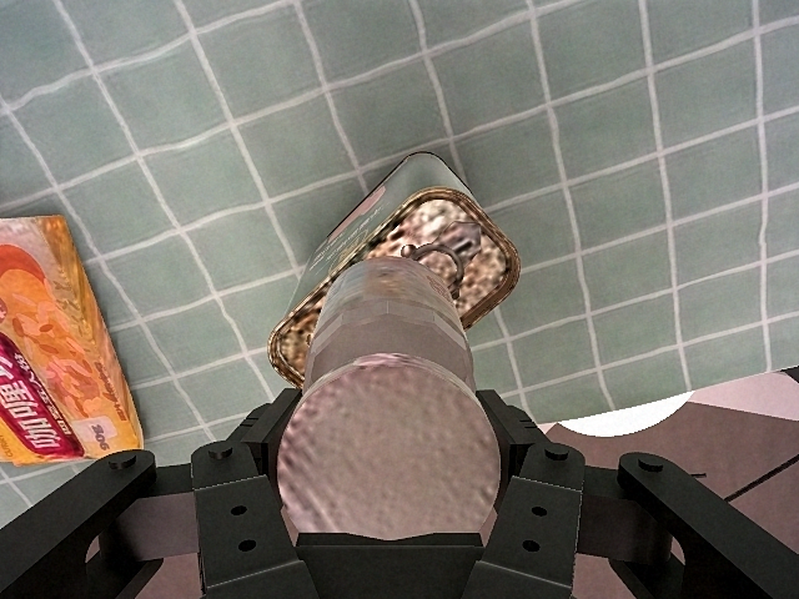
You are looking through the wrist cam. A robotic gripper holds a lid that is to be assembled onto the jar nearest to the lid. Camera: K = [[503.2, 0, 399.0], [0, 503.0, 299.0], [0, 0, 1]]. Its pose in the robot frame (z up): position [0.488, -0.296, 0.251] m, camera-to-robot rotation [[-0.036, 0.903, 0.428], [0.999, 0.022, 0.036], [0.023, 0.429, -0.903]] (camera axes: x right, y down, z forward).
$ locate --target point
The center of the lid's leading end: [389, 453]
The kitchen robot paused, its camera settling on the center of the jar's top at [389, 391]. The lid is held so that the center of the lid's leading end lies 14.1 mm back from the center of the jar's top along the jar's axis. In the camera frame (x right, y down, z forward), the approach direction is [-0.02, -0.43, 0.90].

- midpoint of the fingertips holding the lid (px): [389, 421]
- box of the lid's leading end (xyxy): [285, 352, 492, 546]
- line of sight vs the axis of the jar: 36 degrees
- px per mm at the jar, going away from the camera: 2.9
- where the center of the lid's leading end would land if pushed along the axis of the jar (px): [389, 418]

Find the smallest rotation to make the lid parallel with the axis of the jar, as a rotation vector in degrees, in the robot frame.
[-1, 16, 0]

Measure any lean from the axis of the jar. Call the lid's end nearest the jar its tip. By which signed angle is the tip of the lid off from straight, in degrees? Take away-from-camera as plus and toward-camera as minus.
+16°

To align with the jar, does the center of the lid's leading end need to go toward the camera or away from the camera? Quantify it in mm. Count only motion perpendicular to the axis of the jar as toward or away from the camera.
toward, 9.6 mm

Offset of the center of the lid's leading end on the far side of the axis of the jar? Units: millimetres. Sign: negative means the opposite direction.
+9.6

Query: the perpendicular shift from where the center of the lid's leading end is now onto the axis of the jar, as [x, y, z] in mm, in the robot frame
[-9.6, -0.2, 0.0]

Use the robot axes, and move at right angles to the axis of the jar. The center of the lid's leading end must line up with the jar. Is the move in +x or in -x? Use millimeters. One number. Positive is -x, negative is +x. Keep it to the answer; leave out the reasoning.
+9.6

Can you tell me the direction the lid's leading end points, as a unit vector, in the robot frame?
[0.27, 0.01, -0.96]
